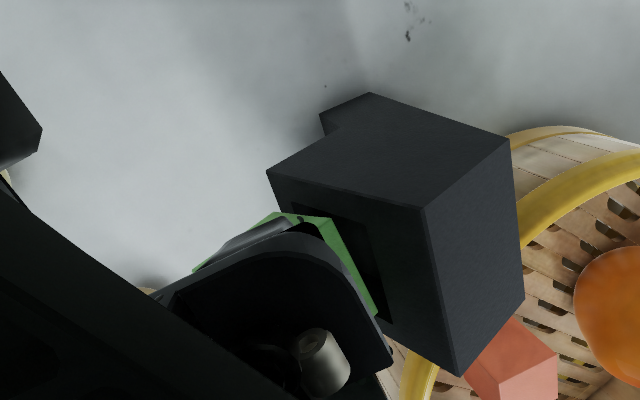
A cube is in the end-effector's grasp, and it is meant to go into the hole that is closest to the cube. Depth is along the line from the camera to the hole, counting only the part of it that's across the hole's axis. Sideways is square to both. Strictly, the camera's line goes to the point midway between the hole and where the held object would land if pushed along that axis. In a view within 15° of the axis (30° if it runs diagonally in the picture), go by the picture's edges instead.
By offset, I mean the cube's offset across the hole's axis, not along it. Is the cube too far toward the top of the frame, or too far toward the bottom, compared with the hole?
Too far toward the top

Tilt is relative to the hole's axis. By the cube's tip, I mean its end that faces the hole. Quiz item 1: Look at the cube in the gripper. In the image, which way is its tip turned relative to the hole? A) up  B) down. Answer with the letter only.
A

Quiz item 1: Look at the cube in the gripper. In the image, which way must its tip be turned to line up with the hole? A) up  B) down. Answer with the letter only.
B

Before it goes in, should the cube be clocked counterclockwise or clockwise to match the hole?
clockwise
